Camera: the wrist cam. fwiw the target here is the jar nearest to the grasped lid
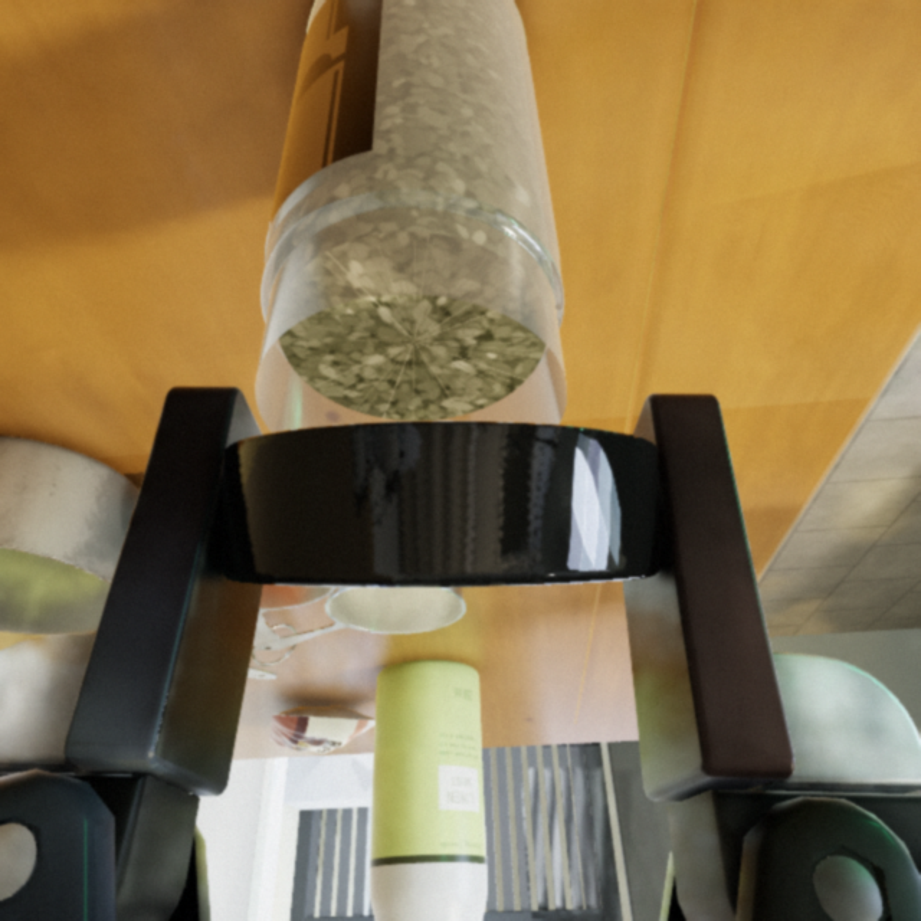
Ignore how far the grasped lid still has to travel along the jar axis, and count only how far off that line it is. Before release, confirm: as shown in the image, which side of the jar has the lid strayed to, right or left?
Right

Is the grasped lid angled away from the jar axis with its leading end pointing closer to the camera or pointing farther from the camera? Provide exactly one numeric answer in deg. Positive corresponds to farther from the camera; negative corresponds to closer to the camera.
-26.6

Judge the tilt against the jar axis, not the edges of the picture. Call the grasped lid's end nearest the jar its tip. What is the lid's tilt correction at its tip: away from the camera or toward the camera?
The tip needs 26.6° away from the camera.

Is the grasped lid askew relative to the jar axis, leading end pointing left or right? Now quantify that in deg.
0.1° left

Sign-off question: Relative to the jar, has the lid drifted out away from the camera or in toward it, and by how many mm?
In toward the camera, 8 mm

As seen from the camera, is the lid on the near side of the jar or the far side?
near
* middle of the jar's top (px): (414, 341)
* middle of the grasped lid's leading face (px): (442, 456)
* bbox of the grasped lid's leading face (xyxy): [223, 419, 657, 475]
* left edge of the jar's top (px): (277, 340)
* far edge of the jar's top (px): (416, 421)
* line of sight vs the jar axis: 47.0°
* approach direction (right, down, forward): [-0.03, -0.84, 0.55]
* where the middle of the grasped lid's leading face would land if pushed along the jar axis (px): (440, 297)
